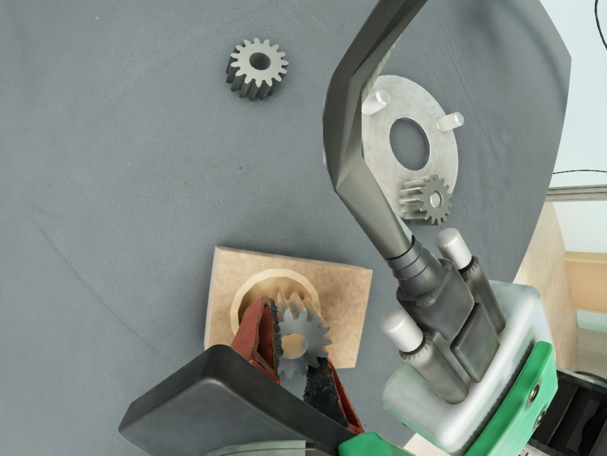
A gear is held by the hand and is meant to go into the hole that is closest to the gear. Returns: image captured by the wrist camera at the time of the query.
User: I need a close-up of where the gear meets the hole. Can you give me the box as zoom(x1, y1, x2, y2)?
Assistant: zoom(220, 270, 370, 420)
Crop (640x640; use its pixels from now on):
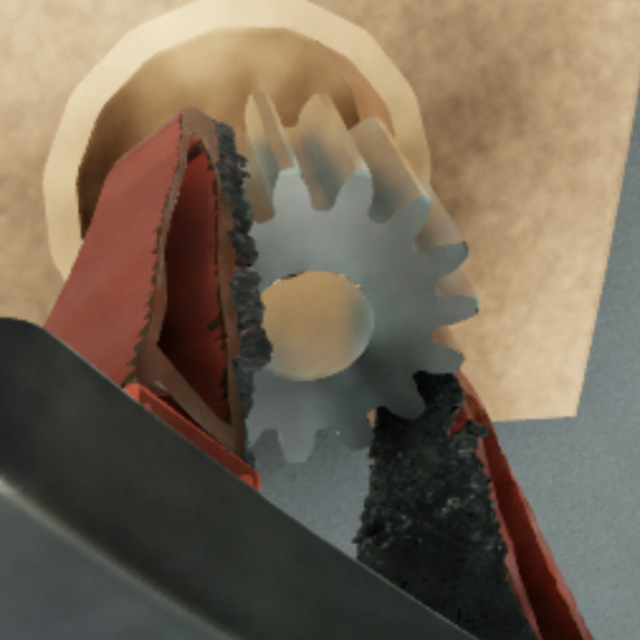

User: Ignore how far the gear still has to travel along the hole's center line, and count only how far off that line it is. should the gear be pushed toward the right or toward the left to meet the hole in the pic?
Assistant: toward the left

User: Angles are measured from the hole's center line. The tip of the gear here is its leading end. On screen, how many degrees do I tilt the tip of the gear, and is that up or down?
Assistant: 9°, down

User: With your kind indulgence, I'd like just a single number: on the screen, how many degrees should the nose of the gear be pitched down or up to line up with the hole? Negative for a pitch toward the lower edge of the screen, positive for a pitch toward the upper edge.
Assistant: -9°

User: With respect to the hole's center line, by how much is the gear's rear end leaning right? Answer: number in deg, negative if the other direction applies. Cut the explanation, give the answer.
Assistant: -9

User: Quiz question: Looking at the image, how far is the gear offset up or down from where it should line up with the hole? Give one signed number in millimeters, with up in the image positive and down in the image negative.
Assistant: -4 mm

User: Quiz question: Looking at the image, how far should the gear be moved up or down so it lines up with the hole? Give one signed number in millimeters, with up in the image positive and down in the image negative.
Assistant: +4 mm
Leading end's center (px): (277, 231)
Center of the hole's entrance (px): (245, 192)
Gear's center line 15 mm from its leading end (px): (295, 284)
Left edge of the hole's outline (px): (75, 205)
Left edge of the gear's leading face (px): (122, 234)
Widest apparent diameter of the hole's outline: 334 px
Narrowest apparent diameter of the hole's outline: 310 px
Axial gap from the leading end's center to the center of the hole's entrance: 5 mm
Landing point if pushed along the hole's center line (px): (266, 220)
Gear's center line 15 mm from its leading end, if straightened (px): (313, 267)
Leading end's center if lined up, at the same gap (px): (256, 203)
